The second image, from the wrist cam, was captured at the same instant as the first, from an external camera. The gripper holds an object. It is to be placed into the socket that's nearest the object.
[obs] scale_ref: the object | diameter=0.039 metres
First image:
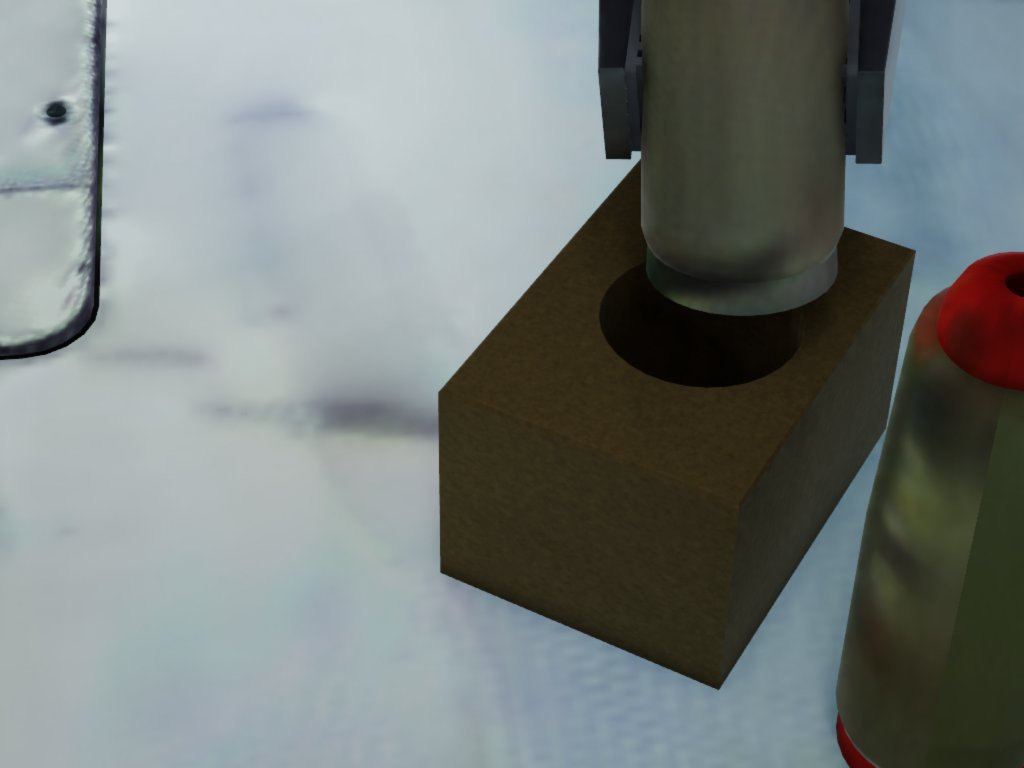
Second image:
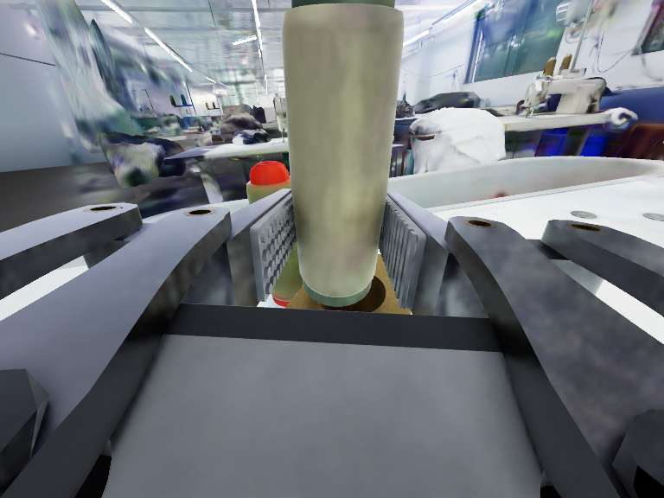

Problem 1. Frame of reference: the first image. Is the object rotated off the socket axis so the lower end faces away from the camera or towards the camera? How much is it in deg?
towards, 9.4°

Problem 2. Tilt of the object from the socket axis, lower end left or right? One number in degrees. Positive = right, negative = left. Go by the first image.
4.3

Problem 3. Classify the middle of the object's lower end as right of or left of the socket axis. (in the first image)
right

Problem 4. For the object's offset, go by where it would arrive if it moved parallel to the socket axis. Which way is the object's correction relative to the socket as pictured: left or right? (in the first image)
Left

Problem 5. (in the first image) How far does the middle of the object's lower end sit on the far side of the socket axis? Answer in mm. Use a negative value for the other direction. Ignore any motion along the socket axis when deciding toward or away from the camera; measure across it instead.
3.1

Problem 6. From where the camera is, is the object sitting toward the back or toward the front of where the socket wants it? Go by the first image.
back
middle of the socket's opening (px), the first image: (701, 318)
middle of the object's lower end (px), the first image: (741, 267)
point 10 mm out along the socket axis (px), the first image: (705, 279)
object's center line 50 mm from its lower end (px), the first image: (744, 30)
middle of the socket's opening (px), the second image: (350, 290)
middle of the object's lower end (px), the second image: (337, 278)
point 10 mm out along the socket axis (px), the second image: (349, 276)
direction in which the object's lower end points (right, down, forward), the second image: [0.00, 0.76, 0.65]
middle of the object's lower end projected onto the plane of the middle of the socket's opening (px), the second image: (338, 294)
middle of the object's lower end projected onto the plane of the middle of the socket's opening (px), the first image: (737, 311)

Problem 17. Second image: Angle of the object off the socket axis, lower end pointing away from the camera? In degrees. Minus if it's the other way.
9.6

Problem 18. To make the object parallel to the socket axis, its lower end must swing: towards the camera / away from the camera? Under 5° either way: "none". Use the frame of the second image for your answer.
towards

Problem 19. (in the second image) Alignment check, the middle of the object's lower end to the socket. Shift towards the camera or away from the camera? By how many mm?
away, 2.9 mm

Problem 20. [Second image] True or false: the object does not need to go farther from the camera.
False
